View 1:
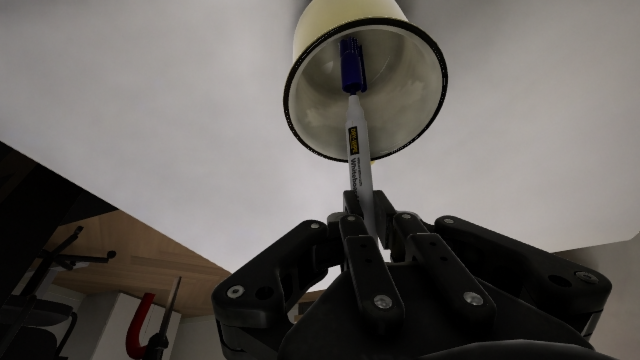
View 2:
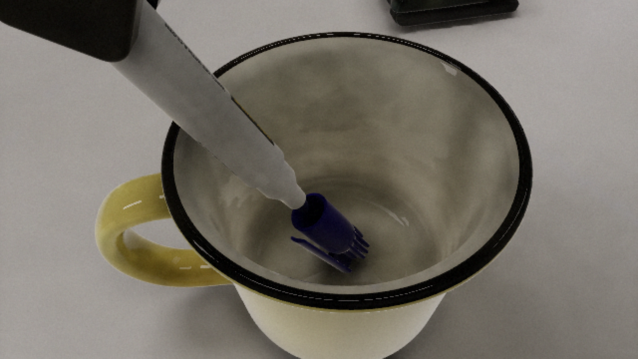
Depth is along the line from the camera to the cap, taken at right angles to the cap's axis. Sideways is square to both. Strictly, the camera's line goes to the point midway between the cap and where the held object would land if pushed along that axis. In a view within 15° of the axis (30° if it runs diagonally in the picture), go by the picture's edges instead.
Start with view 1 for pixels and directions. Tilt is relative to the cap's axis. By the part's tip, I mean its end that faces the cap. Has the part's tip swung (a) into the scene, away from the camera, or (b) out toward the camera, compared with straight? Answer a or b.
a
